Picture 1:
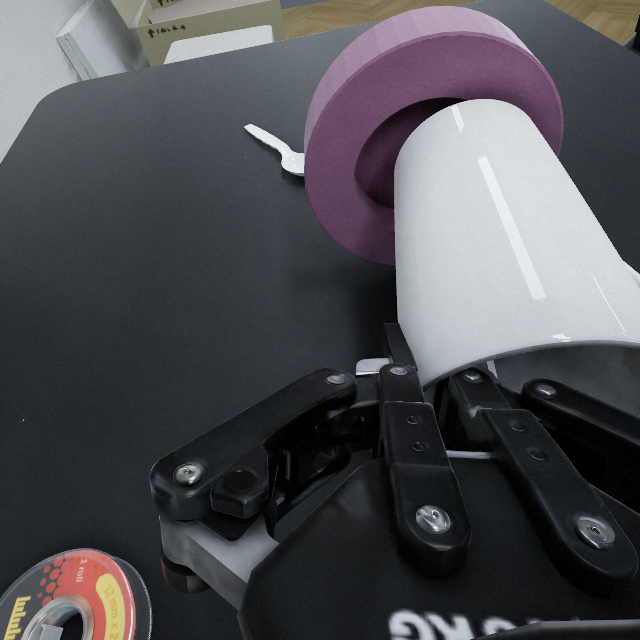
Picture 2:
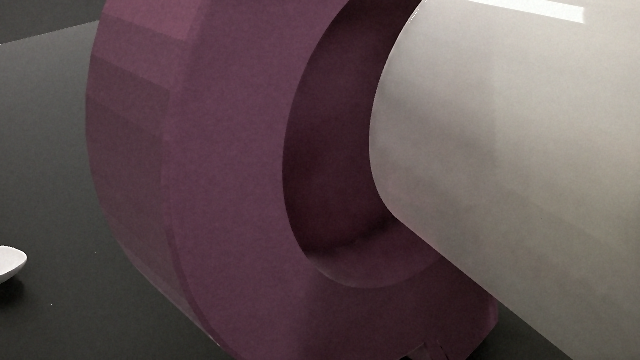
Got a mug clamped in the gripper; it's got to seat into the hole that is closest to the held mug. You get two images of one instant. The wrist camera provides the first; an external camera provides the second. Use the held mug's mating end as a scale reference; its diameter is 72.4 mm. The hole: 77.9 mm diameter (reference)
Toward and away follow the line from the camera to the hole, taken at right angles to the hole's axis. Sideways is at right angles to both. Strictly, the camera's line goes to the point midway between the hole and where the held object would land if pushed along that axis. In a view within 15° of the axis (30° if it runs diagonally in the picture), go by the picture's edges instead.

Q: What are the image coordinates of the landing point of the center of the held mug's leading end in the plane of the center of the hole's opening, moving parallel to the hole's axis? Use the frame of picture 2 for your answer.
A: [465, 92]
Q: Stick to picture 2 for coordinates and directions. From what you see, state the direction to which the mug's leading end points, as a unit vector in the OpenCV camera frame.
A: [-0.61, -0.41, 0.68]
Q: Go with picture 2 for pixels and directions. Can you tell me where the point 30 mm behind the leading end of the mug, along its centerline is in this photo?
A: [587, 143]
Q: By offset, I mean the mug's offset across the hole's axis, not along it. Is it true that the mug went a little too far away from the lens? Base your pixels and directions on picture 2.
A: Yes
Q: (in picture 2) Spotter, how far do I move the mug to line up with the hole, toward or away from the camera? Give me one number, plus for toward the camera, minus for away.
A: +11.6 mm
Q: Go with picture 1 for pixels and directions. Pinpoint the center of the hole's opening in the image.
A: [429, 175]
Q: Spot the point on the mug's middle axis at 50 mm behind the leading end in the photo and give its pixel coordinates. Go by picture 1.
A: [484, 237]
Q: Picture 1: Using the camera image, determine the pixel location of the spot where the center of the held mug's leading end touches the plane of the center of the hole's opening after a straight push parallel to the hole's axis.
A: [461, 161]
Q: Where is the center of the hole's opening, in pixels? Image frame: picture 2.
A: [418, 132]
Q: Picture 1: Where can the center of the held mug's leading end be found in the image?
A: [463, 165]
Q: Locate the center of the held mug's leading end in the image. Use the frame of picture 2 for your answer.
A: [475, 95]
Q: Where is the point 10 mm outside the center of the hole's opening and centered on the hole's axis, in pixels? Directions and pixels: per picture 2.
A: [452, 144]
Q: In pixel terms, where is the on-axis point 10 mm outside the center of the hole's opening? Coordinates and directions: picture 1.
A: [432, 186]
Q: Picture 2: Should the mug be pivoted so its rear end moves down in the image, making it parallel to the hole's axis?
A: No
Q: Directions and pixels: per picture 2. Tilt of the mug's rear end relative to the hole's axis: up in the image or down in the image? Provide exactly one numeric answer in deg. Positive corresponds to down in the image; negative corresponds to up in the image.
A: +5.6
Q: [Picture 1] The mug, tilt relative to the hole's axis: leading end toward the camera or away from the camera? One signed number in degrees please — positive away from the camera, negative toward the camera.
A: -4.0
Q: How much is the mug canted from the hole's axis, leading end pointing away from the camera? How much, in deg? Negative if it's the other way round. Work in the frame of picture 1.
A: -4.0
